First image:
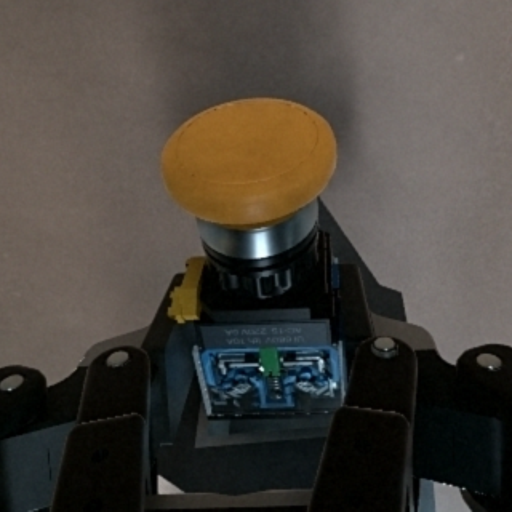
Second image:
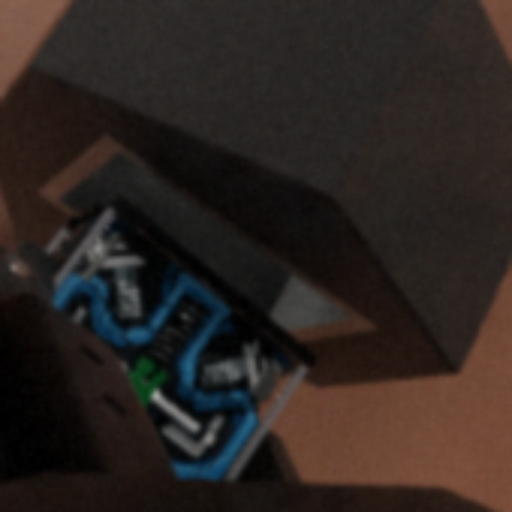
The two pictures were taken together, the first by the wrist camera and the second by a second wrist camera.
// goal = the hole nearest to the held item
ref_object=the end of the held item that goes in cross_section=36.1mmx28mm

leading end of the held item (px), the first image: [280, 368]
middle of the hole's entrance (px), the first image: [283, 368]
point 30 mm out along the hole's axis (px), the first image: [264, 302]
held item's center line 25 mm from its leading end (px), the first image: [271, 305]
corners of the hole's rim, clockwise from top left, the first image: [220, 324], [349, 310], [360, 423], [207, 436]
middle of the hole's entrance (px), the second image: [196, 255]
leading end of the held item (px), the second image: [187, 283]
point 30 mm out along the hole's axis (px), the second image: [97, 427]
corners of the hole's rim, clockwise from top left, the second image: [57, 200], [119, 152], [353, 318], [257, 337]
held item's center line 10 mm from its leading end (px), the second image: [148, 338]
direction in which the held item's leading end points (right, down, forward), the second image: [0.54, -0.79, 0.28]
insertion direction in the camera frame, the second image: [0.45, -0.83, 0.32]
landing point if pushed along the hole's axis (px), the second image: [204, 252]
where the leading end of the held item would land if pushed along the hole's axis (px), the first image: [283, 379]
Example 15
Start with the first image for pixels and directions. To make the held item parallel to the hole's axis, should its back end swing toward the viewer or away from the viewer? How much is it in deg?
toward, 3°
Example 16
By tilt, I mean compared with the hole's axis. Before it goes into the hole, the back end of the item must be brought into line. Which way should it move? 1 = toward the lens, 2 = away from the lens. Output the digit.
1
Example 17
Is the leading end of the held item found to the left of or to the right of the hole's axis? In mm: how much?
left, 1.0 mm
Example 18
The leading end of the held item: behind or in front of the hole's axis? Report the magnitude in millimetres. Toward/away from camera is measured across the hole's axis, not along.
in front, 3.0 mm
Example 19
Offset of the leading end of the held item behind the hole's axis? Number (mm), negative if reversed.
-3.0
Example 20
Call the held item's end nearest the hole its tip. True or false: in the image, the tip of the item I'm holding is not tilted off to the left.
False
